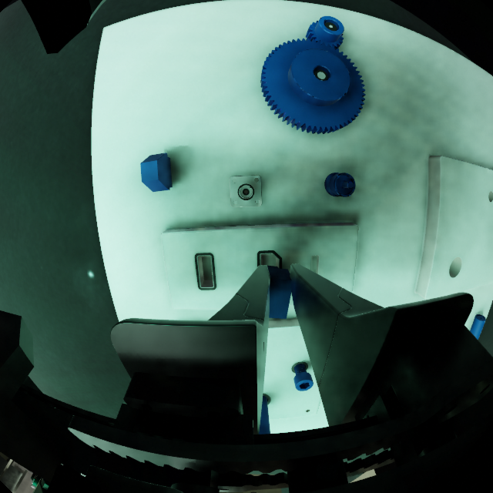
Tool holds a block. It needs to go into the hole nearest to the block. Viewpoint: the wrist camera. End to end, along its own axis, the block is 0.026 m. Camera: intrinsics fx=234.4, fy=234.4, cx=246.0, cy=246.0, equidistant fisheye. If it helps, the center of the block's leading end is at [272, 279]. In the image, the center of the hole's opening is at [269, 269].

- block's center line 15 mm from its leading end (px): [275, 290]
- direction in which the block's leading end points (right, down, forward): [0.00, -0.23, 0.97]
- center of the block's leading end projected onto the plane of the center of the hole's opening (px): [272, 279]
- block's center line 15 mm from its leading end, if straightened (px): [275, 290]
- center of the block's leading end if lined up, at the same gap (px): [270, 269]

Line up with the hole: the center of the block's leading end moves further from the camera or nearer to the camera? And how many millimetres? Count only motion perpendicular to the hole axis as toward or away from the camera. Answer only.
nearer, 6.2 mm
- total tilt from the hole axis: 2°
